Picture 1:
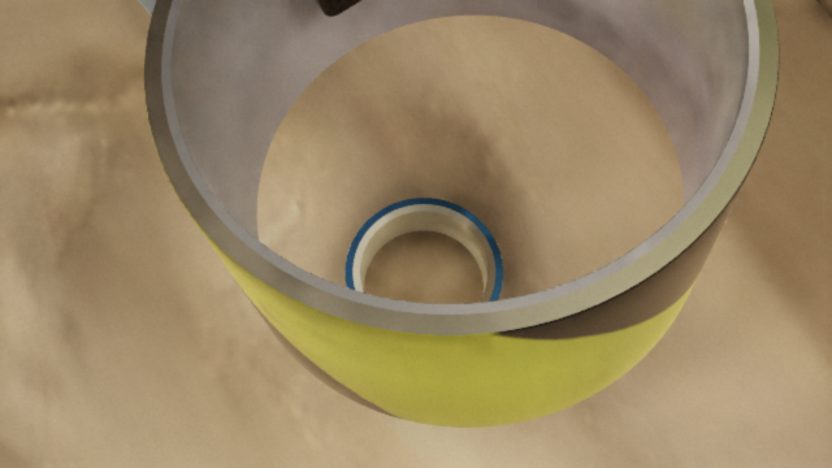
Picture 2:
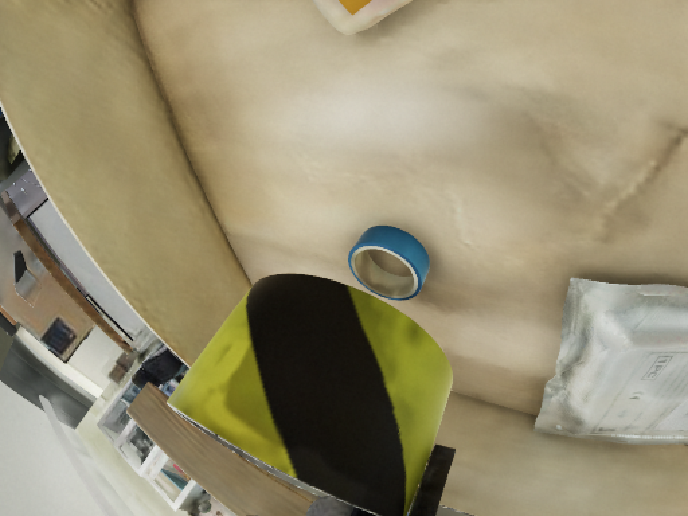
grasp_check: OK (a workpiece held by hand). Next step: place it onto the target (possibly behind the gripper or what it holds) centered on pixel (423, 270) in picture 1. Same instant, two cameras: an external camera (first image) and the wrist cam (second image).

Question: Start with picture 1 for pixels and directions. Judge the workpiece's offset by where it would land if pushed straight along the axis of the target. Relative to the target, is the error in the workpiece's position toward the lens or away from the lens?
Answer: Away from the lens
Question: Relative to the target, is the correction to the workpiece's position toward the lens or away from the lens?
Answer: Toward the lens
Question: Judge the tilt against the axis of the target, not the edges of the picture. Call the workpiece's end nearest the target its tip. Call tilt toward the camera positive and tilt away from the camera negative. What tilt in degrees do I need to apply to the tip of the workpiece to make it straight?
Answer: -3°
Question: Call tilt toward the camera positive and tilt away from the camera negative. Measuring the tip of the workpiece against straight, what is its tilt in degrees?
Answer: +3°
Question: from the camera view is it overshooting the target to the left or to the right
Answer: to the right
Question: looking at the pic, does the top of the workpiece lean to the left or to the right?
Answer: left
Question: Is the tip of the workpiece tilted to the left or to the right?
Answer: The tip is tilted to the right.
